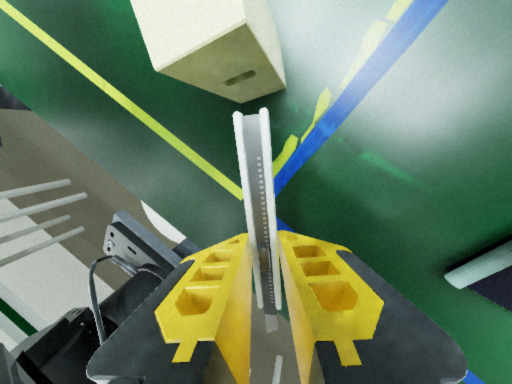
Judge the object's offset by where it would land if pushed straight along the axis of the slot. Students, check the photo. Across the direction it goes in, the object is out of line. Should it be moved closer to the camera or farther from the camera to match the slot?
Farther

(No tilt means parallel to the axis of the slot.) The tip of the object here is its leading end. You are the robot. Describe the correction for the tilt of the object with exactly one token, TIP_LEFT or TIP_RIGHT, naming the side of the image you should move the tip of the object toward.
TIP_LEFT

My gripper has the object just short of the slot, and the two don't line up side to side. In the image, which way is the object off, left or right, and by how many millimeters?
Right, 2 mm

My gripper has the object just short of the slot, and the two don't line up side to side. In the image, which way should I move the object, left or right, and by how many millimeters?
Left, 2 mm
